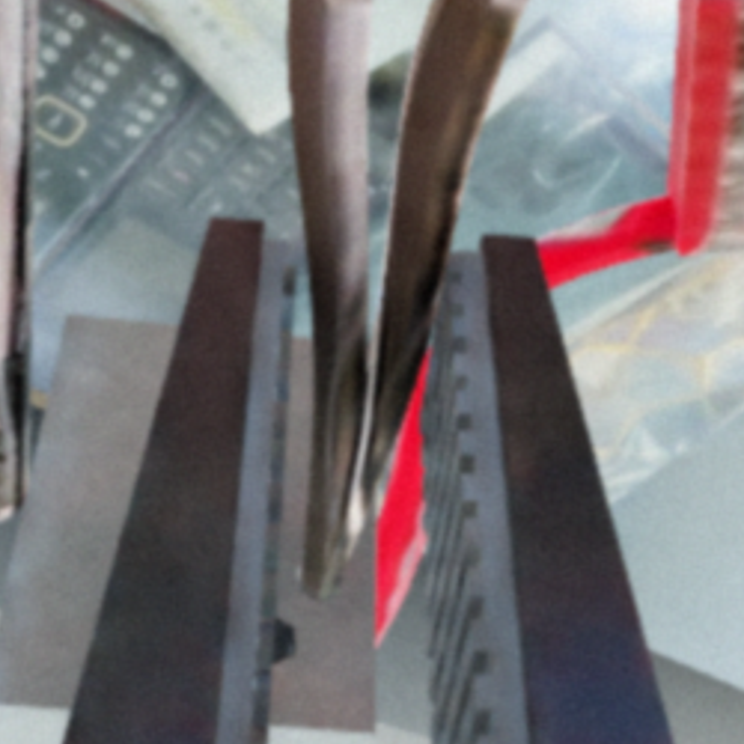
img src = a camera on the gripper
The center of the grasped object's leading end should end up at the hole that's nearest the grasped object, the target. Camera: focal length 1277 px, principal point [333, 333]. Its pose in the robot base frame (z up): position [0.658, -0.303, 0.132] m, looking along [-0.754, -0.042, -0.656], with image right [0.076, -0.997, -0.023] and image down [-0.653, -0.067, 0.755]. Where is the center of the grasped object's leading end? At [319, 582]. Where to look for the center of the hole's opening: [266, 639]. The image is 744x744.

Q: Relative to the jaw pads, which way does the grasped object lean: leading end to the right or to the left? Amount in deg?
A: 2° left
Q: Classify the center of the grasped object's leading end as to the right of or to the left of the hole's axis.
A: right
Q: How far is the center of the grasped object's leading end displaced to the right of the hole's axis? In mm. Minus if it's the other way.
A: 5.1
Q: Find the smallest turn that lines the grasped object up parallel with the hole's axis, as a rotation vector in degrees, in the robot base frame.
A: [0, 0, -1]
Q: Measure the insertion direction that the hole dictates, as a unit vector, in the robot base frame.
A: [-1.00, 0.04, 0.00]
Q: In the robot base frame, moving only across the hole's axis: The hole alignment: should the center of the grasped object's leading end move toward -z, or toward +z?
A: -z
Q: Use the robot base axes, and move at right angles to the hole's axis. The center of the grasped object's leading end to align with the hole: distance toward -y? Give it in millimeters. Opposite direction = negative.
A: -4.9
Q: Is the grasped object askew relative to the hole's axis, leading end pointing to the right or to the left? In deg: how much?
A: 1° right
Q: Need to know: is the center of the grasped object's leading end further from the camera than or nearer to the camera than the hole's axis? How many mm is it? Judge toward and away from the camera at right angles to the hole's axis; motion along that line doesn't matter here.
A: 1.7 mm nearer
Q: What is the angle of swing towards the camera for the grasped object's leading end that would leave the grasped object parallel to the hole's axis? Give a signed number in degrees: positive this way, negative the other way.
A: 0
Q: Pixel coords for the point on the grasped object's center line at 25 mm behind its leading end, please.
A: [341, 458]
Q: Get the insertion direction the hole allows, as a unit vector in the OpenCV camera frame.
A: [-0.12, 0.65, 0.75]
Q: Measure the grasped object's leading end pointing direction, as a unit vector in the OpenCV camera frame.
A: [-0.10, 0.66, 0.75]
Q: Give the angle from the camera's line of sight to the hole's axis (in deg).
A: 27
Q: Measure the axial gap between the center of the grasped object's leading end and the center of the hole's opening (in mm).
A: 19.8
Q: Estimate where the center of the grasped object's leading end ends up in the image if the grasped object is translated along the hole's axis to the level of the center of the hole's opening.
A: [302, 658]
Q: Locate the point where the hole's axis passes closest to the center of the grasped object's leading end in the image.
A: [279, 562]
